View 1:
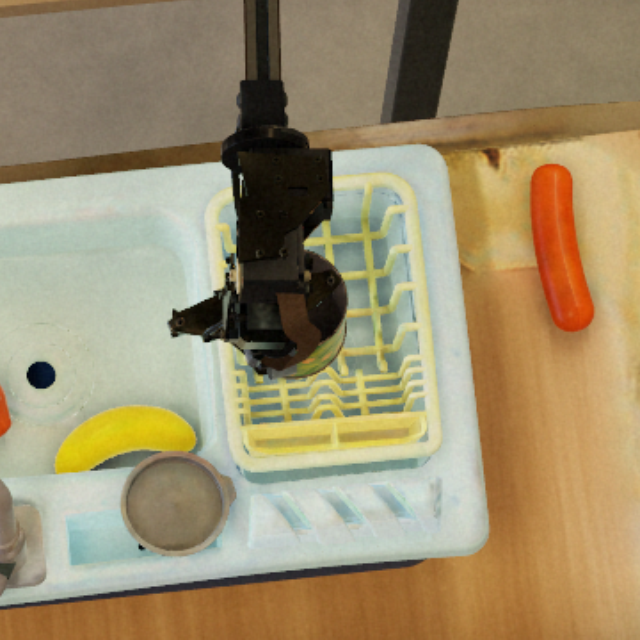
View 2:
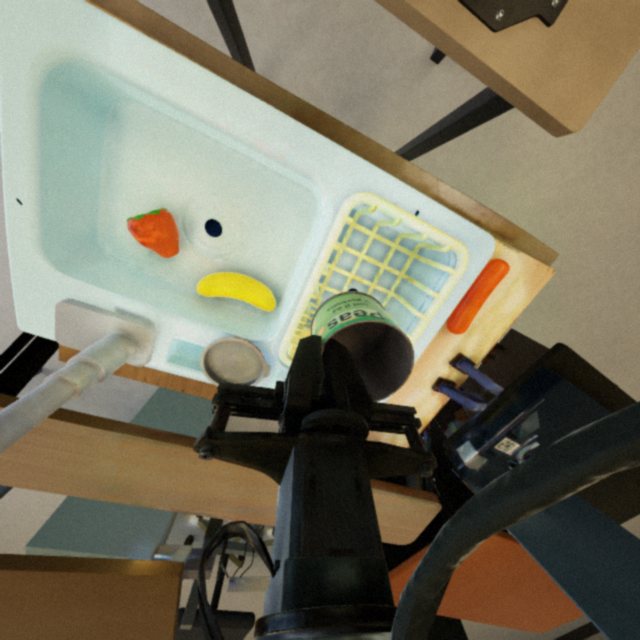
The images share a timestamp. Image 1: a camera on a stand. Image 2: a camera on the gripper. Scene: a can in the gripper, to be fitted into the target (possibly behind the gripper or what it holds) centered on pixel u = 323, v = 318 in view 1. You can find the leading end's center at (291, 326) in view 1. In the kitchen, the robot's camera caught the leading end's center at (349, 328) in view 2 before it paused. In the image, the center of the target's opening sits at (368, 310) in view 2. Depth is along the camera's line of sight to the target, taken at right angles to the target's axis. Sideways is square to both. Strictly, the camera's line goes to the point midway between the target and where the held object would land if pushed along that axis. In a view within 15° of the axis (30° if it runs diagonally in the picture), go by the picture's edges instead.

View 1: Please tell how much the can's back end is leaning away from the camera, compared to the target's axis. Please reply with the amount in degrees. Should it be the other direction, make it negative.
0.4

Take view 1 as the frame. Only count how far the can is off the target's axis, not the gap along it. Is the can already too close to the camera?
Yes

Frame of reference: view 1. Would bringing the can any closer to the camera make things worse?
Yes

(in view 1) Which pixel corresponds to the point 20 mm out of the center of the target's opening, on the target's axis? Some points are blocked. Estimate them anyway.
(324, 309)

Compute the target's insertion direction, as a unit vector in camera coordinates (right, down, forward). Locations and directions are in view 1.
[-0.02, 0.28, 0.96]

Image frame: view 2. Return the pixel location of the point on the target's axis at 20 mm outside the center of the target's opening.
(374, 319)

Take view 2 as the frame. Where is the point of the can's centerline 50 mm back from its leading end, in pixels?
(363, 361)

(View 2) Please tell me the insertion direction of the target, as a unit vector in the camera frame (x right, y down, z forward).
[-0.07, -0.41, 0.91]

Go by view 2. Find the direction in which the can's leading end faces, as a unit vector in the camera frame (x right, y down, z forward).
[-0.06, -0.40, 0.91]

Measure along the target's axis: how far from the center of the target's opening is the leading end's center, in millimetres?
32.8 mm

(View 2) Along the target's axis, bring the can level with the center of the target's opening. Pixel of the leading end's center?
(343, 313)

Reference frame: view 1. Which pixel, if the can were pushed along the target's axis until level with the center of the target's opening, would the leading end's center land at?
(290, 341)
